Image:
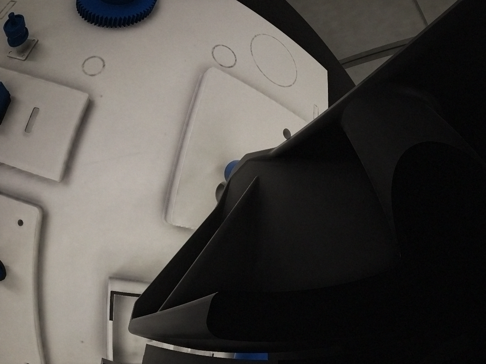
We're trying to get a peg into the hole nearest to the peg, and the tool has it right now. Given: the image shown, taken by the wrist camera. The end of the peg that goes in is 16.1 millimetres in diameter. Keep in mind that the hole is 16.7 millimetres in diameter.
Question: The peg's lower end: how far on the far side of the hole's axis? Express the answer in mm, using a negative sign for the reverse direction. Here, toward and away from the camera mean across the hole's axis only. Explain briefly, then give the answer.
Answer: Leading end at [237, 173], hole at [227, 194]
Gap along the axis ≈ 10.6 mm
Pushed straight in, it lands at [227, 175]
Its miss has a component of 2.3 px away from the camera
Scale that way ≈ 1.39 px/mm
Offset = 2.3 / 1.39 = 1.7 mm
Answer: 1.7
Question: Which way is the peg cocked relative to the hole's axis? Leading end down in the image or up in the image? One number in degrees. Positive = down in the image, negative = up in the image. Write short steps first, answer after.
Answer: Leading end at [237, 173]
10 mm back along its center line: [243, 175]
If it were straight, that would be at [247, 171]
The difference has a component of 2.9 px down in the image
At about 1.86 px/mm, that's 2.9 / 1.86 = 1.6 mm
Its tail end leans asin(1.6 / 10) = 9° that way, so its leading end points up in the image
Answer: -9
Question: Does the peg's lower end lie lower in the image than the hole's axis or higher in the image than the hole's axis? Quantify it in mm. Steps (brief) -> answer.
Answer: Leading end at [237, 173], hole at [227, 194]
Gap along the axis ≈ 10.6 mm
Pushed straight in, it lands at [227, 175]
Its miss has a component of 18.8 px up in the image
Scale that way ≈ 1.63 px/mm
Offset = 18.8 / 1.63 = 11.5 mm
Answer: Higher, 11.5 mm
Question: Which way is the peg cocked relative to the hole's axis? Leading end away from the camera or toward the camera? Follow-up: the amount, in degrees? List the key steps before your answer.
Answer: If it were straight, the peg would be seen about 35° from end-on
It's seen about 19° from end-on
Its tail end leans 35 - 19 = 16° toward the camera, so its leading end points away from the camera
Answer: Away, 16°
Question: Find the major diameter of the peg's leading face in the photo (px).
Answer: 28 px
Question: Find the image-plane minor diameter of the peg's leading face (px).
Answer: 26 px
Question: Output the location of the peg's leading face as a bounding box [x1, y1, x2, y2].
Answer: [224, 159, 250, 187]
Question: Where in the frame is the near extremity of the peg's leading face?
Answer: [224, 174]
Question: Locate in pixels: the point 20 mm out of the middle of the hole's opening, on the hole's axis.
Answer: [247, 193]
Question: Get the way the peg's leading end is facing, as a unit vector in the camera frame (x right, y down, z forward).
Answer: [-0.34, -0.11, 0.93]
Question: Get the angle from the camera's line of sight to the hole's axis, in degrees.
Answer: 31°
